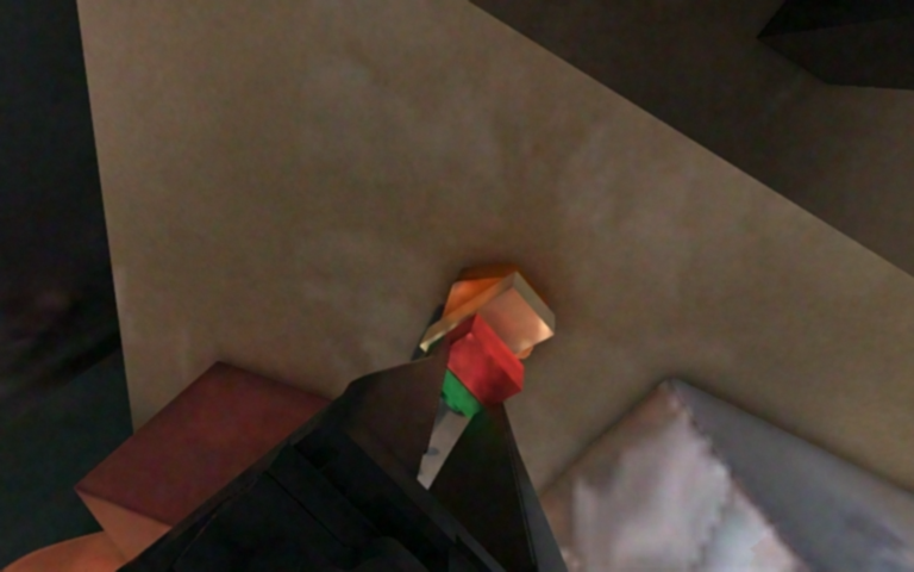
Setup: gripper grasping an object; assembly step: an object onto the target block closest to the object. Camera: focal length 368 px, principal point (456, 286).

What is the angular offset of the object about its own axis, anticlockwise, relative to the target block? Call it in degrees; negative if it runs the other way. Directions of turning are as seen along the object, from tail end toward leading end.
0
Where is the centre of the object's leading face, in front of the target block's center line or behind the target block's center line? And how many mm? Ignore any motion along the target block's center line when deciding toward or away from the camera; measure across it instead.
0 mm
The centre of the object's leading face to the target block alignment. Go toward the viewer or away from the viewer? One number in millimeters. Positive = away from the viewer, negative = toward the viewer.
0
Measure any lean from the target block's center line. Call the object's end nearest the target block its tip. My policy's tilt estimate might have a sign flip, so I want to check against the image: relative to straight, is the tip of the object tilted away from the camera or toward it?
The tip is tilted away from the camera.
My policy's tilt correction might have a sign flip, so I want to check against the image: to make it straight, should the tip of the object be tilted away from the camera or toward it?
The tip should be tilted toward the camera.
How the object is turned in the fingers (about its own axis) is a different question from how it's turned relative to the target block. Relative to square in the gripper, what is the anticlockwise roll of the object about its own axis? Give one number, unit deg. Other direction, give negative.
0
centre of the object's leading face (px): (476, 354)
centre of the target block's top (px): (482, 340)
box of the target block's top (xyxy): [417, 286, 555, 385]
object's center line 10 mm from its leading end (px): (472, 369)
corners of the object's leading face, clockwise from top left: (428, 344), (477, 311), (525, 366), (475, 393)
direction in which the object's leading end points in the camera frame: [0.21, -0.41, 0.89]
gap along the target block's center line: 10 mm
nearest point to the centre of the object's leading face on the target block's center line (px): (478, 355)
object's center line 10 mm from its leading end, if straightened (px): (471, 371)
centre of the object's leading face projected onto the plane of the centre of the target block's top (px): (480, 340)
